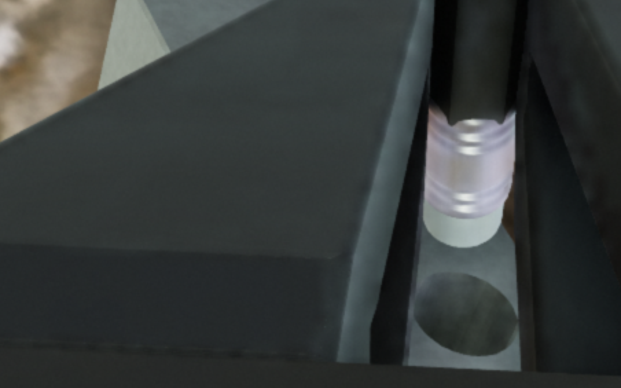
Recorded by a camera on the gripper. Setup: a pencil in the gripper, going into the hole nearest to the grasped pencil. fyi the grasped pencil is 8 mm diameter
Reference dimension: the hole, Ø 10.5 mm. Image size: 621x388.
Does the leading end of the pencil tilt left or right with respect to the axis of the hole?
Right

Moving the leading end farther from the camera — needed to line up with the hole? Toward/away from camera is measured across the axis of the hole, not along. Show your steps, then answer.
Leading end at (461, 219), hole at (464, 313)
Gap along the axis ≈ 12.8 mm
Pushed straight in, it lands at (421, 315)
Its miss has a component of 19.9 px closer to the camera
Scale that way ≈ 7.45 px/mm
Offset = 19.9 / 7.45 = 2.7 mm
Answer: Yes

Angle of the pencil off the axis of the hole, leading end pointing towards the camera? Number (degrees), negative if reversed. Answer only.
-15

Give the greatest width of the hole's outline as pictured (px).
112

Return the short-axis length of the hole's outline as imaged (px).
77

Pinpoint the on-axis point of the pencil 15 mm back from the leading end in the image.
(470, 112)

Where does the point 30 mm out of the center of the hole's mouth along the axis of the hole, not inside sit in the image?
(572, 71)

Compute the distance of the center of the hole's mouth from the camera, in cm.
16.5 cm

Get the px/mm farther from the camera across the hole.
7.4

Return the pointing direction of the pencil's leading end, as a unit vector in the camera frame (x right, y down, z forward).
[0.00, 0.59, 0.81]

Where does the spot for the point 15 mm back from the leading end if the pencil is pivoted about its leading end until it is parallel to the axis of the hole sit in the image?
(515, 92)
